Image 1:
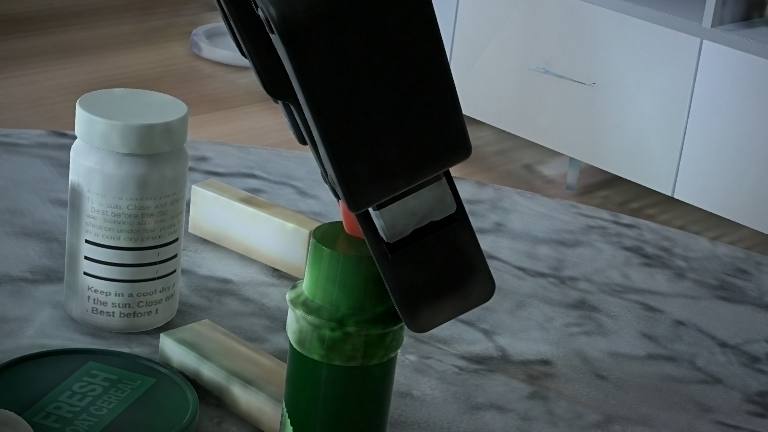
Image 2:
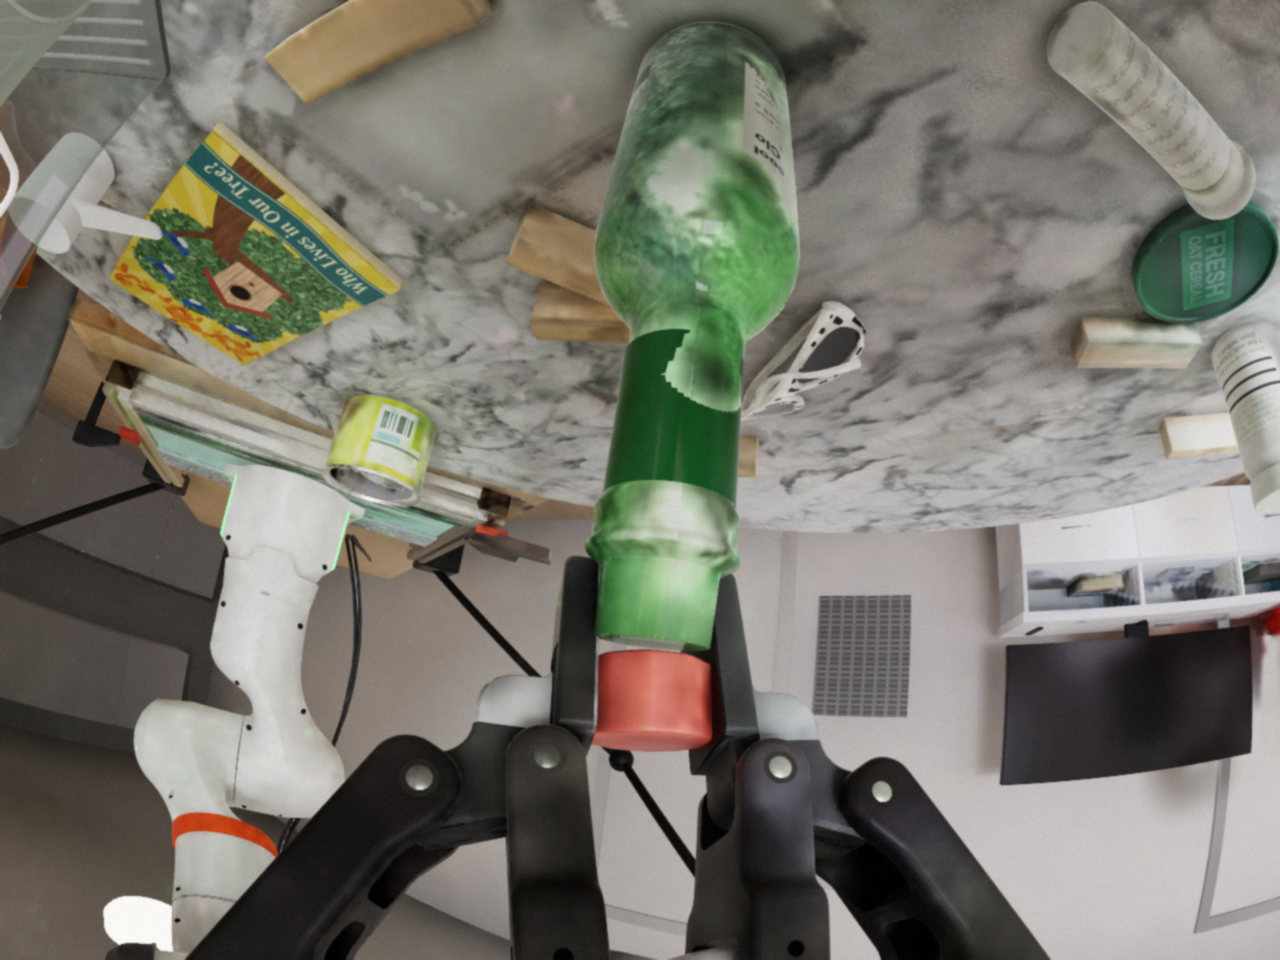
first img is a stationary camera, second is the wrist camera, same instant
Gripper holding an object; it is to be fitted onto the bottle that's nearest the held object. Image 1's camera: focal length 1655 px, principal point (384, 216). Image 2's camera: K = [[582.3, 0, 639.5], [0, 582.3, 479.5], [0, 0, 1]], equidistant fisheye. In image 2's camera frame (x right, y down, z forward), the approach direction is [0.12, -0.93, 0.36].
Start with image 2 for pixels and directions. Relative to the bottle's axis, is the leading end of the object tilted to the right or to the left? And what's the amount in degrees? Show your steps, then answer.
Leading end at (647, 668)
10 mm back along its center line: (646, 719)
If it were straight, that would be at (641, 720)
The difference has a component of 4.6 px to the right
At about 5.45 px/mm, that's 4.6 / 5.45 = 0.8 mm
Its back end leans asin(0.8 / 10) = 5° that way, so its leading end points to the left
Final answer: left, 5°

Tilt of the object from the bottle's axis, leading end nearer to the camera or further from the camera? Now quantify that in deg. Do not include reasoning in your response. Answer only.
further, 14°

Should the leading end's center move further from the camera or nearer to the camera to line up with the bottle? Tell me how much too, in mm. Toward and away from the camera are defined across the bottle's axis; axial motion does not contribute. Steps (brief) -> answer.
Image 2: leading end at (647, 668), bottle at (652, 643)
Image 1: leading end at (395, 219), bottle at (357, 237)
Let g be the gap along the axis, d the offset away from image 2's camera, and s the offset to the right in image 2
s ≈ -0.2 mm
In image 2 it looks 4.7 mm out along the axis: 1.0 g + 0.09 d = 4.7
In image 1 it looks 7.9 mm across the axis (right is positive): 0.89 d - 0.46 s = 7.9
Solving: g = 3.9 mm, d = 8.8 mm
Final answer: nearer, 8.8 mm
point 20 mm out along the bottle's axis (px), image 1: (367, 153)
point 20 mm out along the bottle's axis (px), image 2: (638, 756)
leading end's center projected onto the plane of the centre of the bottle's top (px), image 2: (650, 647)
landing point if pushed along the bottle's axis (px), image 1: (393, 235)

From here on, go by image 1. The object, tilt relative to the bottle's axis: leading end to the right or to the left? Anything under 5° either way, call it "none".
right
